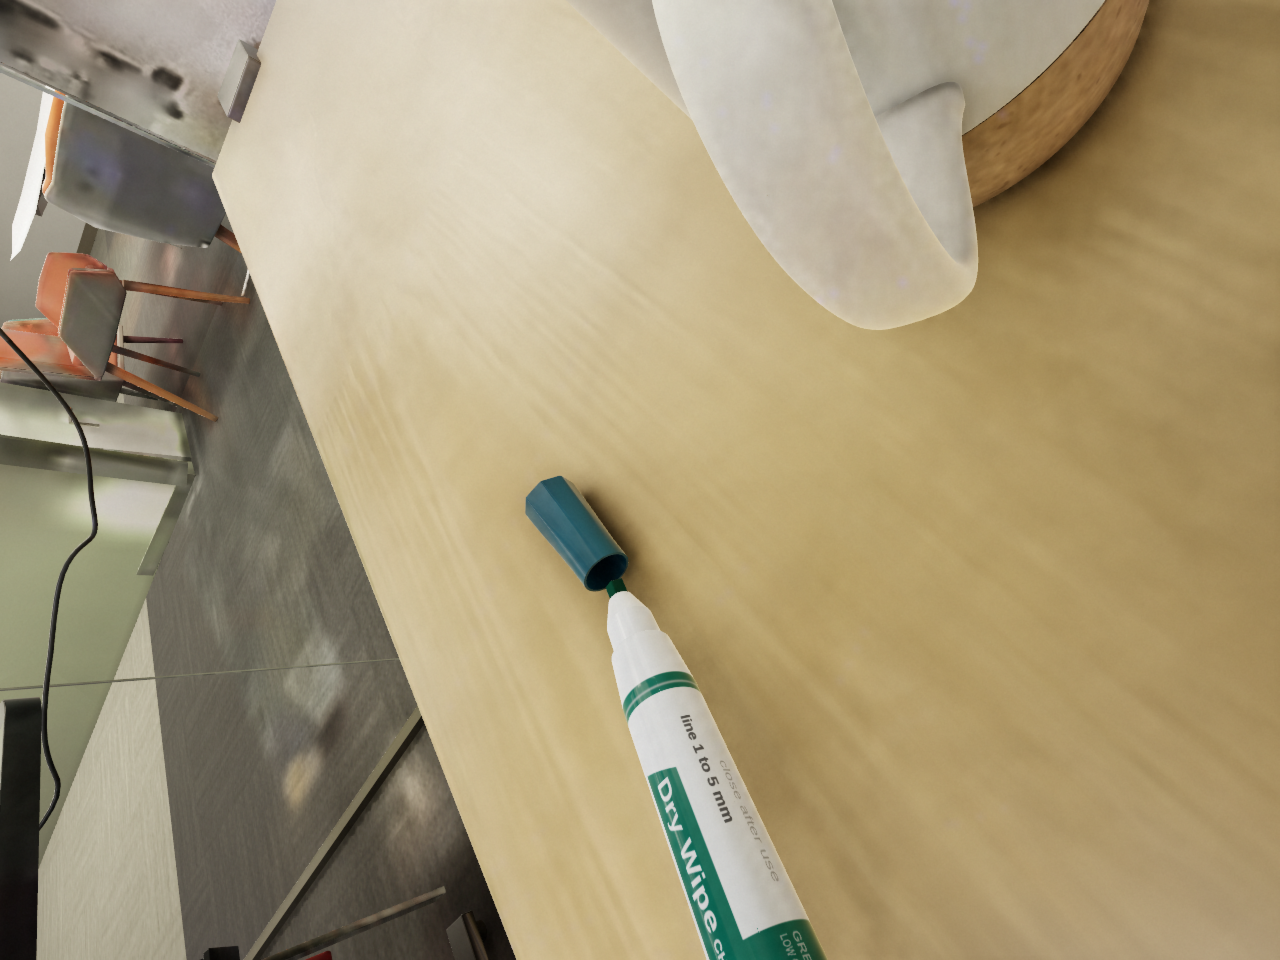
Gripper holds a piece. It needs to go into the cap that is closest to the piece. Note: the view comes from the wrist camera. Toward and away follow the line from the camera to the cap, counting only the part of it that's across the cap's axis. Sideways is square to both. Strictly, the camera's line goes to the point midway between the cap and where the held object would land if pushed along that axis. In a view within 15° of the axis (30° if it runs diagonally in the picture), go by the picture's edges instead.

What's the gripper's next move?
Swing the piece's tail end 12° right and 10° away from the camera, pivoting on its leading end. Move the piece 2 mm away from the camera. Then push it straight in.
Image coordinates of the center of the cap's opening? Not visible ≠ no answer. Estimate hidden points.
x=606, y=572
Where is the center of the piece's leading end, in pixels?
x=615, y=580
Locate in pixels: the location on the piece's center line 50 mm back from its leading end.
x=682, y=744
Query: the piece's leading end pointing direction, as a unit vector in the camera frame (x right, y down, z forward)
[-0.32, -0.59, 0.74]
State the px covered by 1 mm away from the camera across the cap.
2.0
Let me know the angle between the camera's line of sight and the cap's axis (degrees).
57°
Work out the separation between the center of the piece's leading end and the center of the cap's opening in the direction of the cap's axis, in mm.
5 mm
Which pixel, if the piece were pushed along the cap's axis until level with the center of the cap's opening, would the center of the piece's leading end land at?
x=605, y=567
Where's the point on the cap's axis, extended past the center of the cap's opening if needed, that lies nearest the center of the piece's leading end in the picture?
x=616, y=585
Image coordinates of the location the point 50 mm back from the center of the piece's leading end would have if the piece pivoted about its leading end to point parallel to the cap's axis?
x=731, y=730
